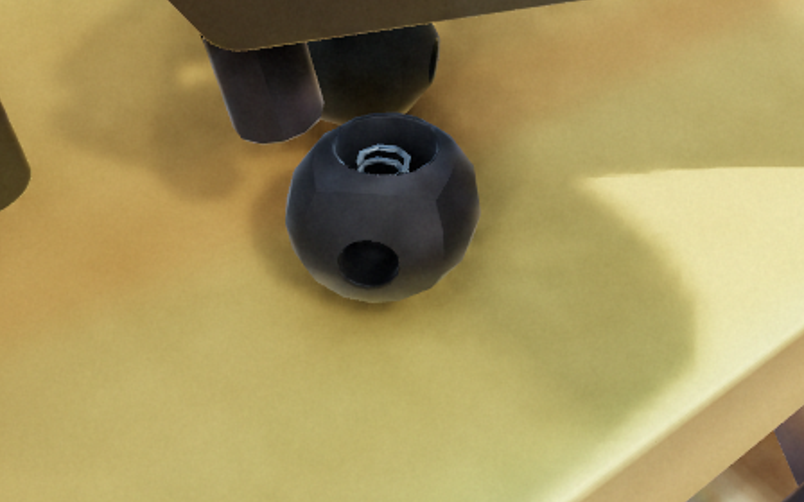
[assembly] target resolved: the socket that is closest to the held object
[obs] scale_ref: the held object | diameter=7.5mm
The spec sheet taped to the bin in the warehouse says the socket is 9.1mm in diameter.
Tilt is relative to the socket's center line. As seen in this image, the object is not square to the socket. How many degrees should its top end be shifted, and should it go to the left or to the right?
13 degrees, to the right
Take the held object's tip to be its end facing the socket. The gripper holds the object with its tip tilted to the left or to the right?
The tip is tilted to the right.
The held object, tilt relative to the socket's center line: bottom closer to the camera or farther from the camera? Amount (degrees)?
farther, 1°
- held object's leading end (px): [280, 119]
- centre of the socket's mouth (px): [387, 143]
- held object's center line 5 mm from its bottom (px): [266, 74]
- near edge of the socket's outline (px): [388, 173]
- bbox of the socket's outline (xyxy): [335, 116, 437, 173]
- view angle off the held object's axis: 56°
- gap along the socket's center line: 3.3 mm
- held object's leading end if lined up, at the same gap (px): [388, 114]
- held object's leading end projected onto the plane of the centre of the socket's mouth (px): [281, 149]
